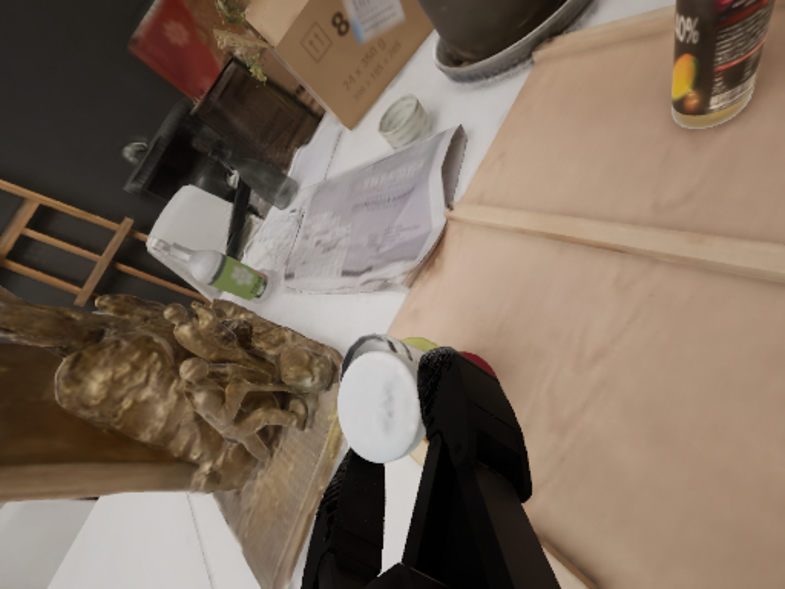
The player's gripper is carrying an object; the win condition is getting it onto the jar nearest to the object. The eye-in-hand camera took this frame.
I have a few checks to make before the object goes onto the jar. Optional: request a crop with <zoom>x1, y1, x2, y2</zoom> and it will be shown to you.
<zoom>340, 269, 660, 589</zoom>
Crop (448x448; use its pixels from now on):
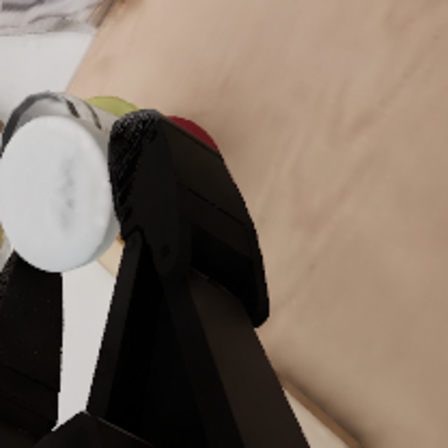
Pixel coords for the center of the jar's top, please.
(34,140)
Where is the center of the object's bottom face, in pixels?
(63,188)
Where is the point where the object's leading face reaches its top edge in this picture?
(74,116)
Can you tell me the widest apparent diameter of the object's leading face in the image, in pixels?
152 px
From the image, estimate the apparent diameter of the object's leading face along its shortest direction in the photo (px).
114 px
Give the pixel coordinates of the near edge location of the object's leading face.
(126,206)
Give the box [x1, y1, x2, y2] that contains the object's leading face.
[12, 115, 126, 267]
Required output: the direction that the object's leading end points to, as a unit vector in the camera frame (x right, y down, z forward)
[0.59, 0.19, 0.78]
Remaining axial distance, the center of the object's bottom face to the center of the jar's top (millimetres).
19.0 mm
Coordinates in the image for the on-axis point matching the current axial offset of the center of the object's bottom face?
(8,131)
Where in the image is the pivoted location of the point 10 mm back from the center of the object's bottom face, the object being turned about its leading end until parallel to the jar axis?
(48,184)
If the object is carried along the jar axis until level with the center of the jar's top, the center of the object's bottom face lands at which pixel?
(90,193)
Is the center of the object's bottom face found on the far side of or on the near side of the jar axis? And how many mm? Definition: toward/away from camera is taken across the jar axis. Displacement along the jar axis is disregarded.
Near side, 41.6 mm
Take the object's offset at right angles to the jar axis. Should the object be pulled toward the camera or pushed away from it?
pushed
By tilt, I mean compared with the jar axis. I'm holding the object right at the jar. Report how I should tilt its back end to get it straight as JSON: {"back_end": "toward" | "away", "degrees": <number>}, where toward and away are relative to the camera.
{"back_end": "away", "degrees": 2.9}
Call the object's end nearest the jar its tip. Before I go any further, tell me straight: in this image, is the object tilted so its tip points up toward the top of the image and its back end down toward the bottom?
Yes
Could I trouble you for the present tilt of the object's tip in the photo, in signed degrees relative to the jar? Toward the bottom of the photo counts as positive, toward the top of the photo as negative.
-10.8°
